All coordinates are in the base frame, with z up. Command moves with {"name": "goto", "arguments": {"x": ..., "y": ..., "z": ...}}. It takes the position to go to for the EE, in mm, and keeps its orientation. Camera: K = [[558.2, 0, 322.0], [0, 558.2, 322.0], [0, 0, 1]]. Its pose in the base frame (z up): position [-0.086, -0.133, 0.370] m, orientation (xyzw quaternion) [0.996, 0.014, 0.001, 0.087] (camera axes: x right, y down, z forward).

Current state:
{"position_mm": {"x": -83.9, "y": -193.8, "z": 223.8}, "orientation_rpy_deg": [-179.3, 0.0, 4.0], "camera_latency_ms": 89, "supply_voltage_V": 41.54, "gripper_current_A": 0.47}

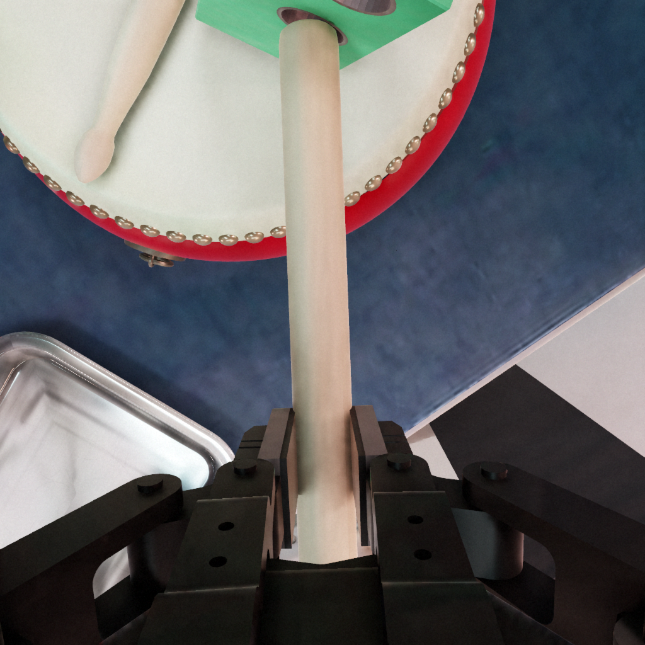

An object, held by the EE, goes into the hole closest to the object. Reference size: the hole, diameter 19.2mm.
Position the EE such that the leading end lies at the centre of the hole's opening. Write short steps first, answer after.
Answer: Now at {"x": -83.9, "y": -193.8, "z": 223.8}
Move by {"x": 1.0, "y": 2.7, "z": -7.1}
x: -83.9 + 1.0 = -82.9
y: -193.8 + 2.7 = -191.1
z: 223.8 - 7.1 = 216.7
=> {"name": "goto", "arguments": {"x": -82.9, "y": -191.1, "z": 216.7}}

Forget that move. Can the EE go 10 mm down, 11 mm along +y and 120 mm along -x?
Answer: {"name": "goto", "arguments": {"x": -203.9, "y": -182.8, "z": 213.8}}
